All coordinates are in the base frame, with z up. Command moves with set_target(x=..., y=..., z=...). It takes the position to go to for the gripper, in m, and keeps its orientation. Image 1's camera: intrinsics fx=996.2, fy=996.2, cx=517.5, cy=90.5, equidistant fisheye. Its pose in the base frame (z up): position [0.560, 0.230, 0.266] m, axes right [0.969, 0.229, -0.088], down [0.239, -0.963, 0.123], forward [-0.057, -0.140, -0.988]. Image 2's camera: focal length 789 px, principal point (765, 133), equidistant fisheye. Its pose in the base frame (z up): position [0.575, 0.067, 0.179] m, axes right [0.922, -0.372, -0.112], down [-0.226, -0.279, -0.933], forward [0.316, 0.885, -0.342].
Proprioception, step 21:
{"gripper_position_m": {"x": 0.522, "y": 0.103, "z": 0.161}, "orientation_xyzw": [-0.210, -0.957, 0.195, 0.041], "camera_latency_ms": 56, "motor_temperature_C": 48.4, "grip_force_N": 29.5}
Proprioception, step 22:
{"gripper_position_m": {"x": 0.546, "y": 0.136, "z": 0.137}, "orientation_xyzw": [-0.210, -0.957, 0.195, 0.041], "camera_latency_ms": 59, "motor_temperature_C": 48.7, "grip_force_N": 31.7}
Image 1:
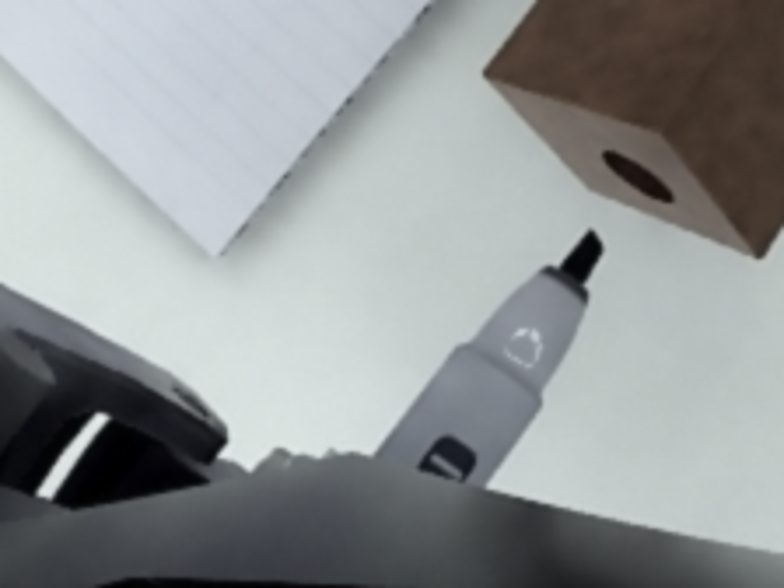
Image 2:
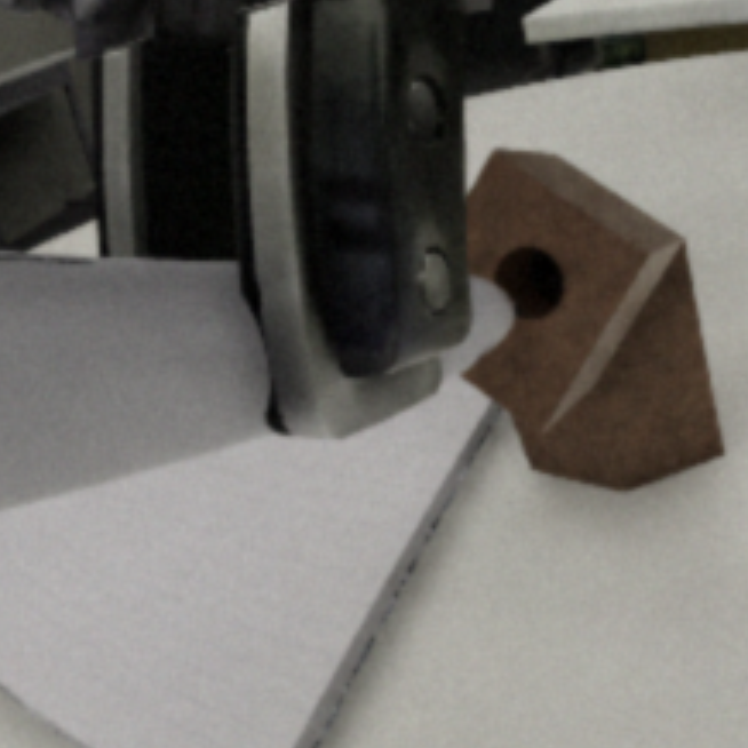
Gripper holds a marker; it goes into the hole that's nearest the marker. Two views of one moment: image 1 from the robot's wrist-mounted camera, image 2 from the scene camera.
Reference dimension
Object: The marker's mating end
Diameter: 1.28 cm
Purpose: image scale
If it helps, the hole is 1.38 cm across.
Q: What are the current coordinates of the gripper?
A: {"x": 0.546, "y": 0.136, "z": 0.137}

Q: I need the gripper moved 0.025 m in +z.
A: set_target(x=0.546, y=0.136, z=0.162)
